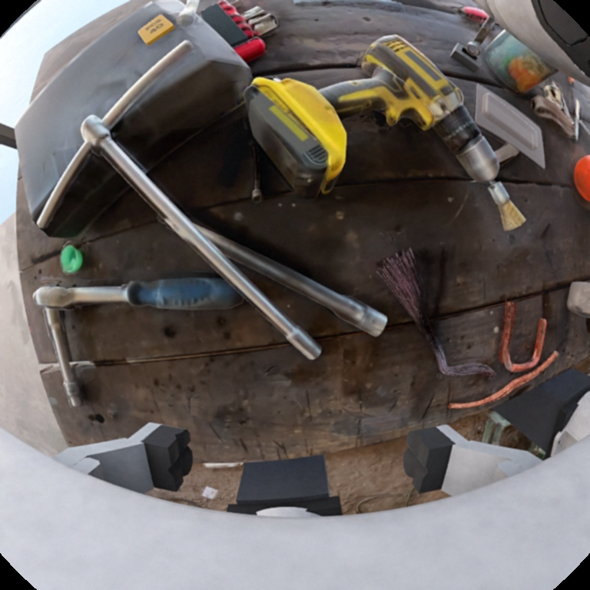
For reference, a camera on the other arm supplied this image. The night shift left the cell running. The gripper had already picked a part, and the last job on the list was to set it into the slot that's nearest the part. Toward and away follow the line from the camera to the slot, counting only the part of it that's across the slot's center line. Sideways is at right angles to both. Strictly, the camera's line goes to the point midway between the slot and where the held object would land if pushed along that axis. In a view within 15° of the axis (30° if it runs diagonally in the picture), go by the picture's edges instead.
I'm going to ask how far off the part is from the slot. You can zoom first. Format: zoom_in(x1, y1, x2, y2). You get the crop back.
zoom_in(410, 0, 510, 100)
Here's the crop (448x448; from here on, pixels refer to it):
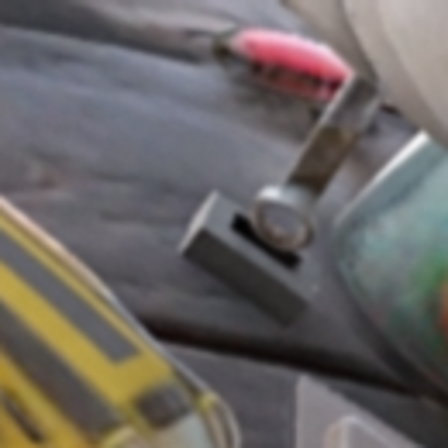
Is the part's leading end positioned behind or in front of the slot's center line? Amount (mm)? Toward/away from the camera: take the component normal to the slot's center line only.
Hard to tell from this view: somewhere between 9.0 mm in front and 2.0 mm behind. A closer look or another angle would help.
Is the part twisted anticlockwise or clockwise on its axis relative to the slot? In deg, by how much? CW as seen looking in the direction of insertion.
1° clockwise
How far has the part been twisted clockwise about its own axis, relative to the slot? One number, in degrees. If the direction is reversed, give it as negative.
1
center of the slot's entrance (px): (267, 243)
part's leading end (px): (271, 239)
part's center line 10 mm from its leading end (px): (283, 221)
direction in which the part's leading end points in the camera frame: [0.08, -0.08, 0.99]
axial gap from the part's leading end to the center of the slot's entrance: 3.0 mm
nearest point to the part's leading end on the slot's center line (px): (271, 238)
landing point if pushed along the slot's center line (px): (266, 244)
